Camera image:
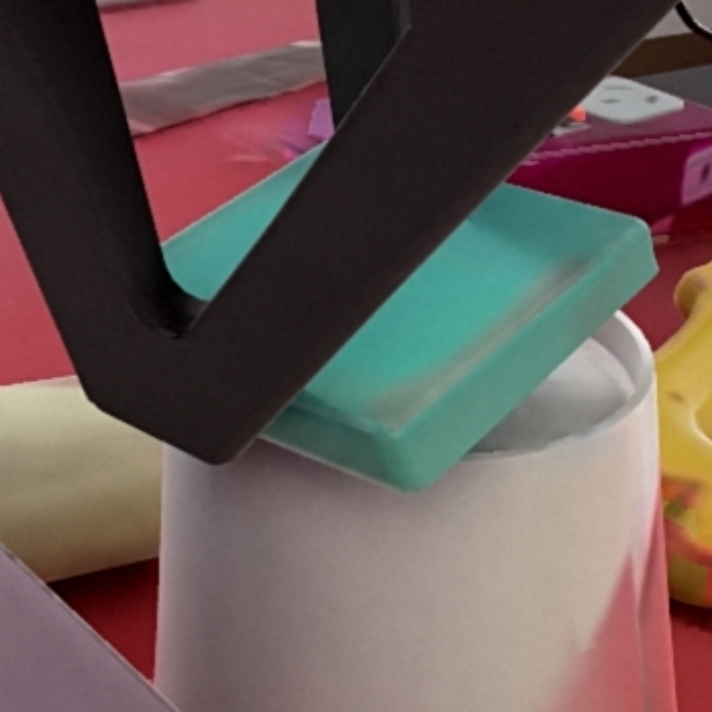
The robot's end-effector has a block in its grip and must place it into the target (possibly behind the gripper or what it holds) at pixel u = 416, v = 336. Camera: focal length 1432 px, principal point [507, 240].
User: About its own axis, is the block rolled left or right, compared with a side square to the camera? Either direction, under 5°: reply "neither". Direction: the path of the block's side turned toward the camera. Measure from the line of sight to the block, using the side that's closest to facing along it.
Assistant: Left
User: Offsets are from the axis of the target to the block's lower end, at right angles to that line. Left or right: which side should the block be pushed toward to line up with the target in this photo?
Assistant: right
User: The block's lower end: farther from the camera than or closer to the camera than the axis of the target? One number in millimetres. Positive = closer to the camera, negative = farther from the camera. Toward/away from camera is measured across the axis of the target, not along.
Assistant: 10.5
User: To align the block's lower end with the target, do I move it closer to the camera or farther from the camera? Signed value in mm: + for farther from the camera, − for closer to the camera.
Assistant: 10.5
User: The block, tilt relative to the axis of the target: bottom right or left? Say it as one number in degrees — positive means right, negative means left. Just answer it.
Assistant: 3.7
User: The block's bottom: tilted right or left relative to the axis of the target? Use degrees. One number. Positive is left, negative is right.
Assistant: -3.7
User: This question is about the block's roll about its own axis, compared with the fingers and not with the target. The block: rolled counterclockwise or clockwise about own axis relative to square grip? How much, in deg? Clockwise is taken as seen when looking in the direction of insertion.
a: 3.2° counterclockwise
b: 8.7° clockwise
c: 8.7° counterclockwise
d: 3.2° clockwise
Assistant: b
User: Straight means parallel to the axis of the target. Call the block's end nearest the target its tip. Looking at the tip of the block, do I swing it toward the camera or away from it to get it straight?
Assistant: Toward
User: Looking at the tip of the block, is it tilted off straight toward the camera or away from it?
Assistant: Away
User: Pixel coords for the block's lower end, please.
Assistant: [389, 319]
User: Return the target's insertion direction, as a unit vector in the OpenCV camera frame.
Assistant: [-0.08, 0.92, 0.37]
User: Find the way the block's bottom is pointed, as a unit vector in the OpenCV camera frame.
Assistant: [-0.02, 0.86, 0.51]
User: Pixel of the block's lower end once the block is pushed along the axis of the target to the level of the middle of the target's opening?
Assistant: [385, 378]
